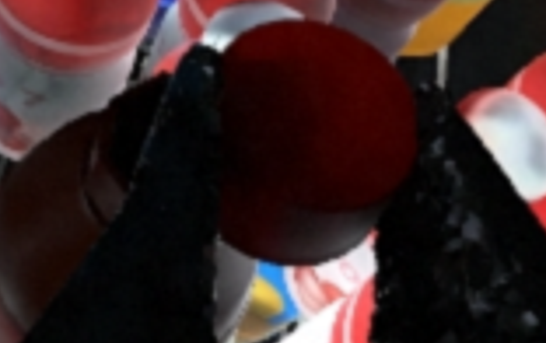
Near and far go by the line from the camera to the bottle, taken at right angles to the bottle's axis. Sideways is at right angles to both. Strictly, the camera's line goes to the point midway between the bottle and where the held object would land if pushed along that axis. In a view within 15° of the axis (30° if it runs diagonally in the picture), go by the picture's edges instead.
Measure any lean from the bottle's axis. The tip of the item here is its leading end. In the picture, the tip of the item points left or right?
right
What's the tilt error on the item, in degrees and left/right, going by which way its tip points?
5° right
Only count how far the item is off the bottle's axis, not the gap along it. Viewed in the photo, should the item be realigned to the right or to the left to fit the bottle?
Left
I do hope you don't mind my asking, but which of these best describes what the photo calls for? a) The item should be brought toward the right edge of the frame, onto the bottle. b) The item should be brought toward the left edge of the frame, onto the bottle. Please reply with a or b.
b
